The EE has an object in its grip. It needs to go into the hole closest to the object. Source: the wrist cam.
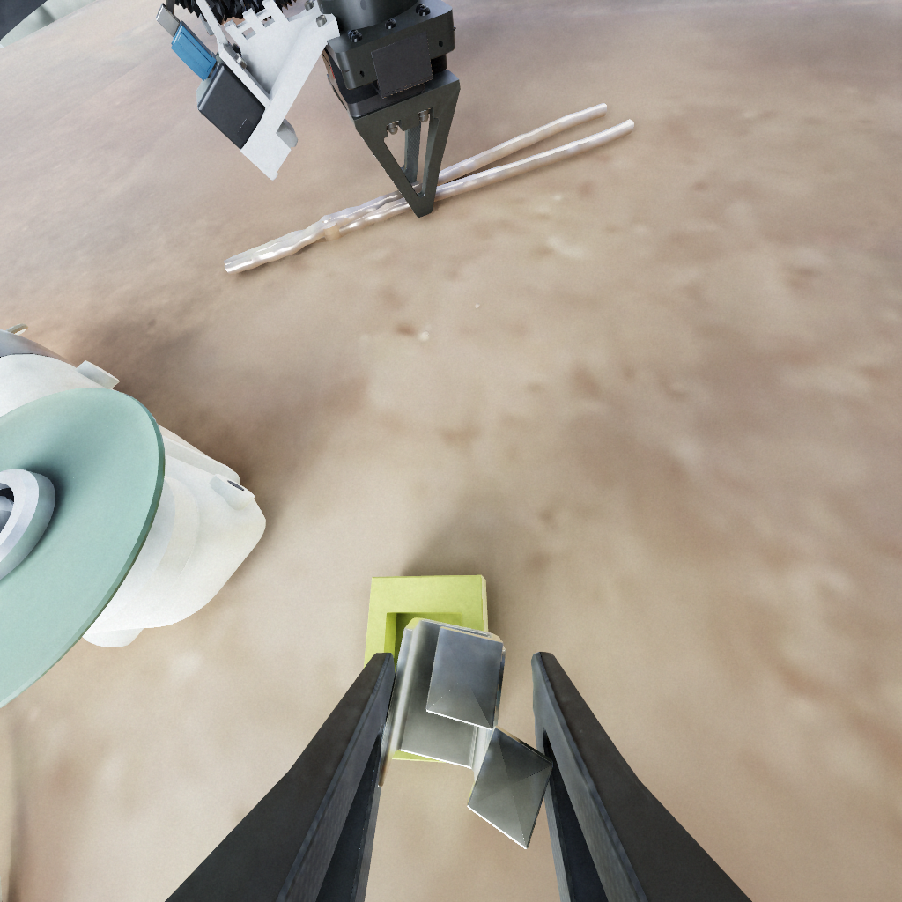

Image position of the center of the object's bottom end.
(446, 686)
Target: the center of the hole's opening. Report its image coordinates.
(422, 668)
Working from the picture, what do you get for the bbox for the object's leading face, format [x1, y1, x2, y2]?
[391, 616, 495, 766]
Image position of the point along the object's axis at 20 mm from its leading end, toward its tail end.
(441, 719)
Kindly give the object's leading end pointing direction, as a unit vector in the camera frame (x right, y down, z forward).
[0.03, 0.32, 0.95]
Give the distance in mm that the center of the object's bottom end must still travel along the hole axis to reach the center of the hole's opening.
13 mm
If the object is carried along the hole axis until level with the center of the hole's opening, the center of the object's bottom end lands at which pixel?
(452, 676)
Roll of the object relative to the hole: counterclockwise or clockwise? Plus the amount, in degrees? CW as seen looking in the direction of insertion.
clockwise, 11°
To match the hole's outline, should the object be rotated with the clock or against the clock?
against
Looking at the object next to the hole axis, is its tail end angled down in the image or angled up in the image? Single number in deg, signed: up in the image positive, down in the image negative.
-6
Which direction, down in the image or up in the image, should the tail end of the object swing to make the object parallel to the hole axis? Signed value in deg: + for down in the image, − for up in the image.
-6
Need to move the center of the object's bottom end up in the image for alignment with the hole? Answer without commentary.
yes
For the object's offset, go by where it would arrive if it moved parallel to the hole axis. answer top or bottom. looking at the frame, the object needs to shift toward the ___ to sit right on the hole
top
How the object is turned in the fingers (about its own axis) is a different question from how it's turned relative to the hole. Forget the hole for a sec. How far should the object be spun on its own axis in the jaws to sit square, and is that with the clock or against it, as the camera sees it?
10 degrees against the clock
